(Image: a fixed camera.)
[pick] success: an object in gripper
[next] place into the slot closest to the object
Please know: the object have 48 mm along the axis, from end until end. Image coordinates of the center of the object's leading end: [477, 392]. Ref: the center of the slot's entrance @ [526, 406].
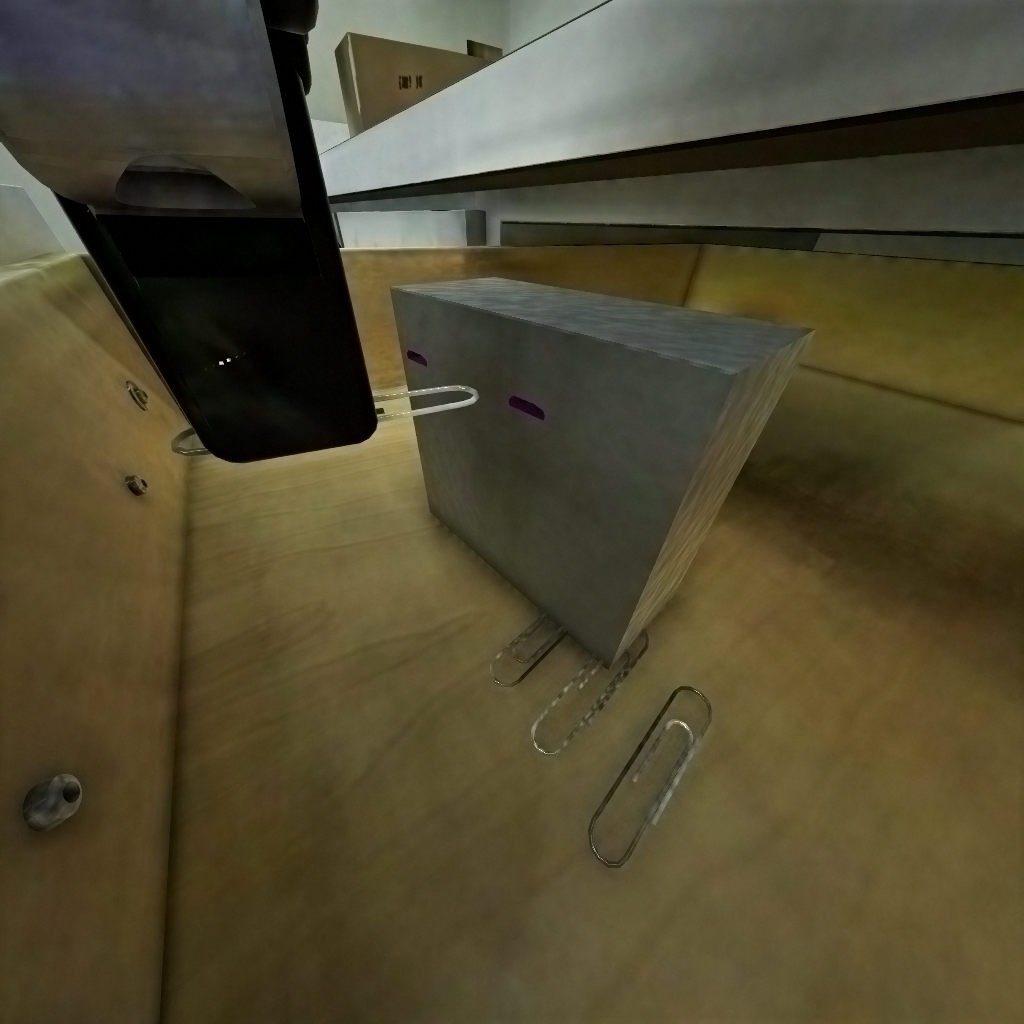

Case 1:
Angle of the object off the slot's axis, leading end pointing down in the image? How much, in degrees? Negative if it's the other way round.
8

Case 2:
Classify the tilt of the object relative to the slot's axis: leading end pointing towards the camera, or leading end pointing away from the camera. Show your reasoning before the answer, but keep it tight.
If it were straight, the object would be seen about 55° from end-on
It's seen about 71° from end-on
Its rear end leans 71 - 55 = 16° away from the camera, so its leading end points towards the camera
Answer: Towards

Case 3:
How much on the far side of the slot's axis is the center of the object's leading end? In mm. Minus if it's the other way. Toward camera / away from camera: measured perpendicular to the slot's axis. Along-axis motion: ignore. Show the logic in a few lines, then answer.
Leading end at [477, 392], slot at [526, 406]
Gap along the axis ≈ 14.4 mm
Pushed straight in, it lands at [530, 375]
Its miss has a component of 13.1 px towards the camera
Scale that way ≈ 3.06 px/mm
Offset = 13.1 / 3.06 = 4.3 mm
Answer: -4.3
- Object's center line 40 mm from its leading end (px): [231, 431]
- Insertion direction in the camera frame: [0.73, -0.43, 0.53]
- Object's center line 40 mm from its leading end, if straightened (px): [236, 467]
